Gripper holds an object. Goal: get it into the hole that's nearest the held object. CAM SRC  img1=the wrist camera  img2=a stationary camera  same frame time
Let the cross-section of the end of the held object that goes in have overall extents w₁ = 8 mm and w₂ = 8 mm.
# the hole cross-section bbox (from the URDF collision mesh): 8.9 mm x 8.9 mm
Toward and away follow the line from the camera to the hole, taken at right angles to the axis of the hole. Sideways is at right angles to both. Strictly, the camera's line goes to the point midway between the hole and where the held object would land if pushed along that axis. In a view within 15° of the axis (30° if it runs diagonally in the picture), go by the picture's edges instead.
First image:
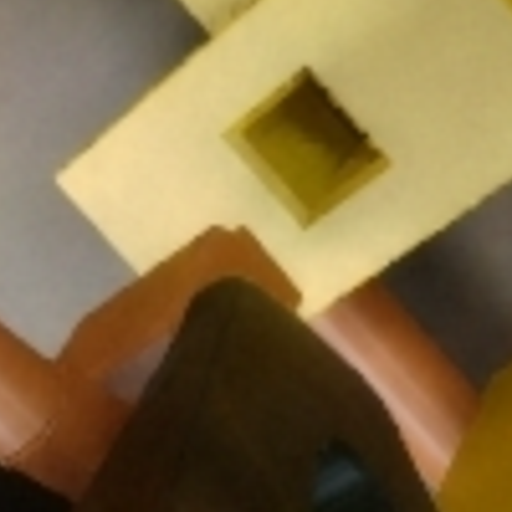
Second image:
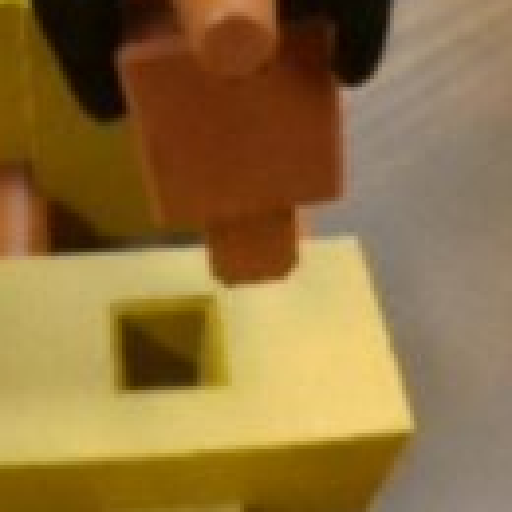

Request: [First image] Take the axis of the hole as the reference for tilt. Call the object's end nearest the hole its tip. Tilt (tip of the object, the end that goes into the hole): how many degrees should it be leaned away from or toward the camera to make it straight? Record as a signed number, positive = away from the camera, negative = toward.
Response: -9°
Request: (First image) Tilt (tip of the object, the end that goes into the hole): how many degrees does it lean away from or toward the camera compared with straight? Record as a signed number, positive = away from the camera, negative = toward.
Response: 9°
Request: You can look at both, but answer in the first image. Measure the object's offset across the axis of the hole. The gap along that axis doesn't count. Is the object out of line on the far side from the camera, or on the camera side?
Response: On the far side from the camera, 8.9 mm.
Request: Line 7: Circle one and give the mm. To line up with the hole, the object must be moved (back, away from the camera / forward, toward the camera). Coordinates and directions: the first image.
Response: Forward, toward the camera, 8.9 mm
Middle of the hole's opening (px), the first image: (305, 149)
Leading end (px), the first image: (243, 270)
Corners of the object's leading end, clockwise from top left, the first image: (187, 261), (248, 217), (301, 280), (239, 322)
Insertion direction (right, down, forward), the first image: [0.39, -0.43, 0.82]
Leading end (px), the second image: (253, 262)
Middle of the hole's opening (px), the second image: (167, 343)
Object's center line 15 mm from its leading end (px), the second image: (237, 139)
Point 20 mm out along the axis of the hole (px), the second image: (178, 199)
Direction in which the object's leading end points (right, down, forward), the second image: [0.22, 0.72, 0.66]
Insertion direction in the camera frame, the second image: [0.04, 0.69, 0.72]
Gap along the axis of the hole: 6.4 mm
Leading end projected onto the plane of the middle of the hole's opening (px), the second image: (245, 303)
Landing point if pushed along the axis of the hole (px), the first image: (271, 236)
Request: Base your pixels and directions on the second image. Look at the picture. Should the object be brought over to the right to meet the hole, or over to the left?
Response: left
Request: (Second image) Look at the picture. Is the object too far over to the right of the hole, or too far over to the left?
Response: right
